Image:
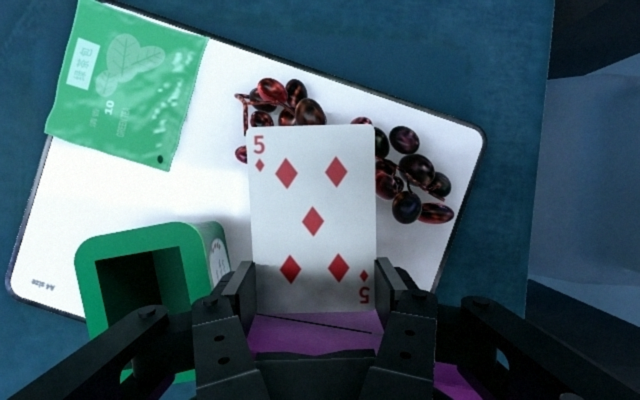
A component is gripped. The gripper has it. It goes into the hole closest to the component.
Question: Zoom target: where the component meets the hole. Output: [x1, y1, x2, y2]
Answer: [190, 90, 490, 390]
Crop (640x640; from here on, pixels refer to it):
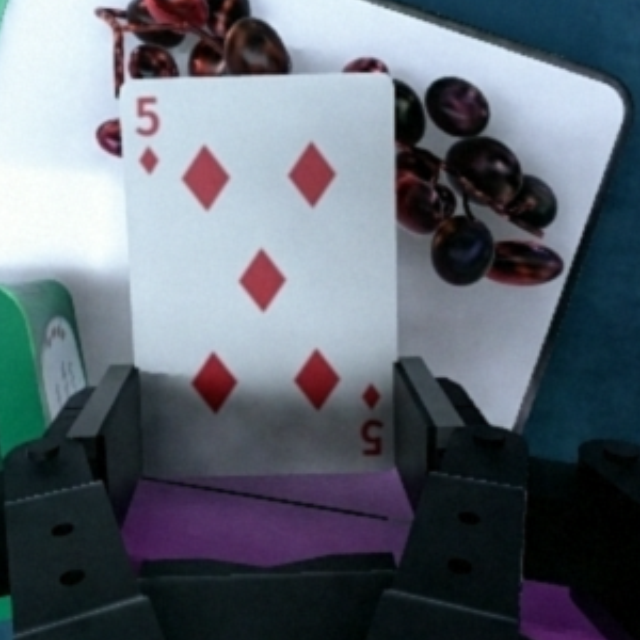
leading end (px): (269, 474)
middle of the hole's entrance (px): (264, 497)
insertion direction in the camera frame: [-0.17, 0.98, 0.05]
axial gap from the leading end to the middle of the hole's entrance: 8 mm
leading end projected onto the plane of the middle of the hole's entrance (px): (263, 511)

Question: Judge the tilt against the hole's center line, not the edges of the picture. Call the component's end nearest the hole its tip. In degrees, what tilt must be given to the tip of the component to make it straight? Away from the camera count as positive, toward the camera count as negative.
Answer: -4°

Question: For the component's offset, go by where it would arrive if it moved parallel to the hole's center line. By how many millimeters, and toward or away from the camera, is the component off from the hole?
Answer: 7 mm toward the camera.

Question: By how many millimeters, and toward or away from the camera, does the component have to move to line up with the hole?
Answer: 7 mm away from the camera.

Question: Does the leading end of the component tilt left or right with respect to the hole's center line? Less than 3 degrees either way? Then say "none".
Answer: right
